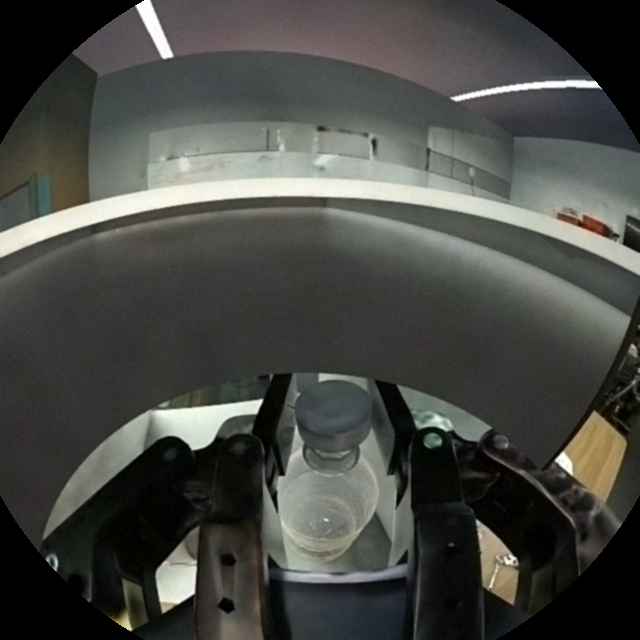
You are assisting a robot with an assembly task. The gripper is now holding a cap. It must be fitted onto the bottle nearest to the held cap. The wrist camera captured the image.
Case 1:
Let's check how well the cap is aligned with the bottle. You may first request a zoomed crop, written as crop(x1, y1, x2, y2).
crop(280, 380, 410, 510)
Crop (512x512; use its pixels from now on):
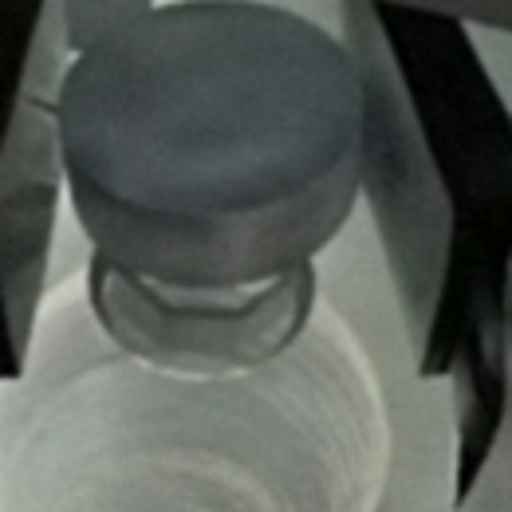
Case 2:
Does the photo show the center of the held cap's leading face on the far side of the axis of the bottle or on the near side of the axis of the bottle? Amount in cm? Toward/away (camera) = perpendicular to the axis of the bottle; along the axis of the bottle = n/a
0.53 cm to the near side
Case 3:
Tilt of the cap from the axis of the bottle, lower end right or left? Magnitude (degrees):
6° right
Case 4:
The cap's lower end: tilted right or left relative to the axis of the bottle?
right
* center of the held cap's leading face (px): (214, 172)
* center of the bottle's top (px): (206, 241)
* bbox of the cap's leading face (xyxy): [70, 73, 358, 290]
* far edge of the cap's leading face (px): (225, 73)
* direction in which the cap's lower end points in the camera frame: [0.08, 0.90, 0.44]
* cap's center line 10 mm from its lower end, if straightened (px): (221, 103)
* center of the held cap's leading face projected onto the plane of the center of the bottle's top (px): (201, 279)
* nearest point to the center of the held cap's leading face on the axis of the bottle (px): (219, 132)
